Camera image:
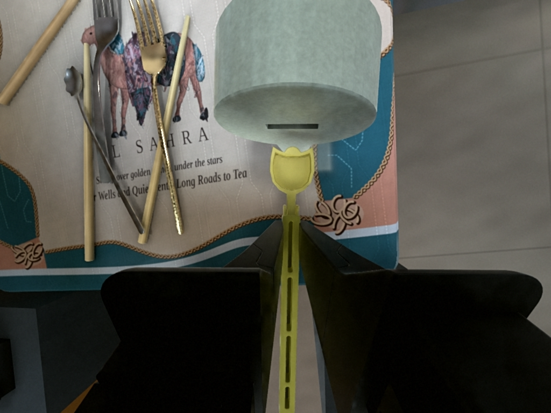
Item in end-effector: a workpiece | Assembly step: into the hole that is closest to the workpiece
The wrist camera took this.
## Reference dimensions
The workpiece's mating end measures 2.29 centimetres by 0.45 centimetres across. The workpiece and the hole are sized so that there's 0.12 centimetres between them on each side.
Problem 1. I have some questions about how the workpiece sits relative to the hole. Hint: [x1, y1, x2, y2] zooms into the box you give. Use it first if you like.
[190, 60, 440, 310]
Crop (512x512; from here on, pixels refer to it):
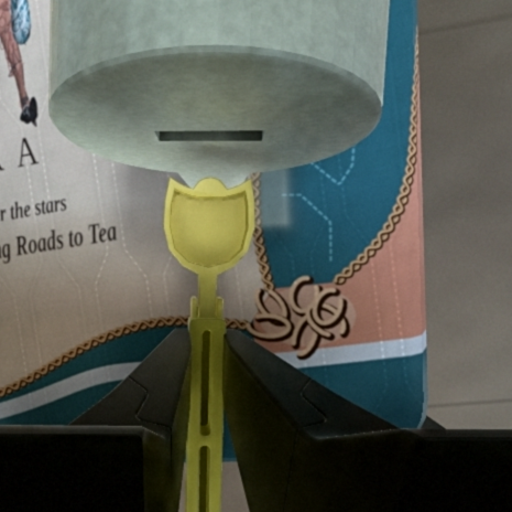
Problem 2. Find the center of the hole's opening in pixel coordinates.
[209, 136]
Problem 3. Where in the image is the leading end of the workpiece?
[209, 178]
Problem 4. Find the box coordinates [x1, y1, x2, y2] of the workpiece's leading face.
[168, 176, 252, 180]
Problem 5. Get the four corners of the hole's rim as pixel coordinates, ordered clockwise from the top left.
[154, 131], [265, 130], [262, 140], [159, 141]
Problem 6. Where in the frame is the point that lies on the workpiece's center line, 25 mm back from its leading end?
[207, 278]
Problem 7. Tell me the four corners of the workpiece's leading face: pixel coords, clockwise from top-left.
[168, 176], [252, 177], [248, 180], [168, 179]
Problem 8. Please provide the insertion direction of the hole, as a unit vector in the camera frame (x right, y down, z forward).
[0.04, -1.00, -0.06]
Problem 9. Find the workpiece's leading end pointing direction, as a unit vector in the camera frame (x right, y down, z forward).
[0.01, -0.99, -0.13]
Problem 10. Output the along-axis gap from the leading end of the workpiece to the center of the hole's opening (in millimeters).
8.8 mm
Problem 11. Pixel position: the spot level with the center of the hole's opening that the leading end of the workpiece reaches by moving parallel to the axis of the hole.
[211, 142]
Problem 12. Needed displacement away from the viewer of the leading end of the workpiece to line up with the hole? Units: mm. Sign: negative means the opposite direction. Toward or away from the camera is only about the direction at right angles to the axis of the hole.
-4.7
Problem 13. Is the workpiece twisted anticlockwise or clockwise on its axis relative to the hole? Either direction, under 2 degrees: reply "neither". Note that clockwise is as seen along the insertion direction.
Clockwise
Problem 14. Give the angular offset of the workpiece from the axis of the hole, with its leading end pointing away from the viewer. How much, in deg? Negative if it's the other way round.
-4
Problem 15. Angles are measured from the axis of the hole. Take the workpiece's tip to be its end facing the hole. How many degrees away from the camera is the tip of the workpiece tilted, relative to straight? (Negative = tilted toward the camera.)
-4°
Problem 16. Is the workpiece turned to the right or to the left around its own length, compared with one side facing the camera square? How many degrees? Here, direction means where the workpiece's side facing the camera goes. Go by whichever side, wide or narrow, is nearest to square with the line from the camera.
Right, 6 degrees
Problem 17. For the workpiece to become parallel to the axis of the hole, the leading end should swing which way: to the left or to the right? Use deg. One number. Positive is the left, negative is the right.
-1
